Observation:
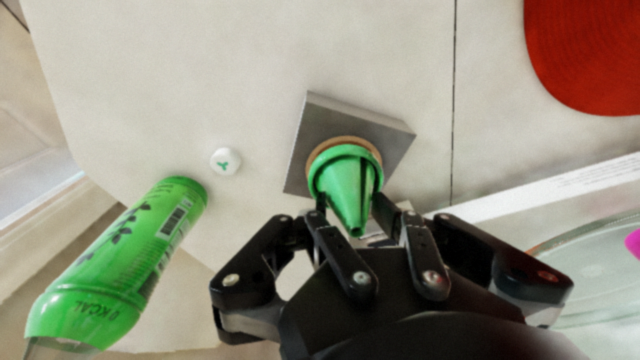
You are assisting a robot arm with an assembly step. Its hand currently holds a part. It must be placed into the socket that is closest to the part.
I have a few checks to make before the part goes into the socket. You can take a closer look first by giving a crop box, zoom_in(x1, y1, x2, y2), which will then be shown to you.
zoom_in(240, 80, 430, 270)
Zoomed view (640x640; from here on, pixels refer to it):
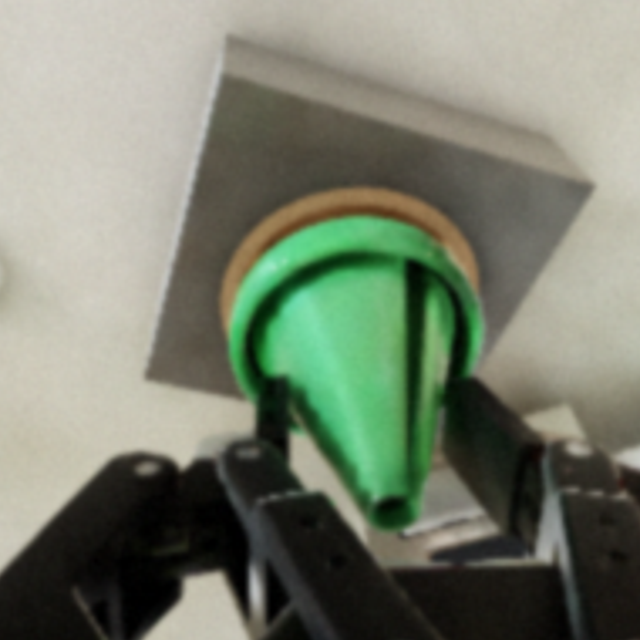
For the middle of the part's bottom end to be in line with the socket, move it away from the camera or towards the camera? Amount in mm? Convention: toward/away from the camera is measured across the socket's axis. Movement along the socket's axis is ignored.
6.2 mm away
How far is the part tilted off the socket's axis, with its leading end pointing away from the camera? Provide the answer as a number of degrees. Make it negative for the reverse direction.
+4
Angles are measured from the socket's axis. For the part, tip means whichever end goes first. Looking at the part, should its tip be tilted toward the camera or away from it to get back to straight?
toward
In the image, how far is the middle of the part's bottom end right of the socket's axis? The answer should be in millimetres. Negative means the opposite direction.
-0.4
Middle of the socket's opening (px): (348, 306)
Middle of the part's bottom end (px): (352, 330)
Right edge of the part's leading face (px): (474, 305)
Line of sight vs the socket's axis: 36 degrees
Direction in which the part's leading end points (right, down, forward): [-0.02, -0.55, 0.84]
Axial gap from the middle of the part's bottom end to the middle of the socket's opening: 20.3 mm
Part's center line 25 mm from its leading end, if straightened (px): (363, 387)
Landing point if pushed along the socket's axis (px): (344, 291)
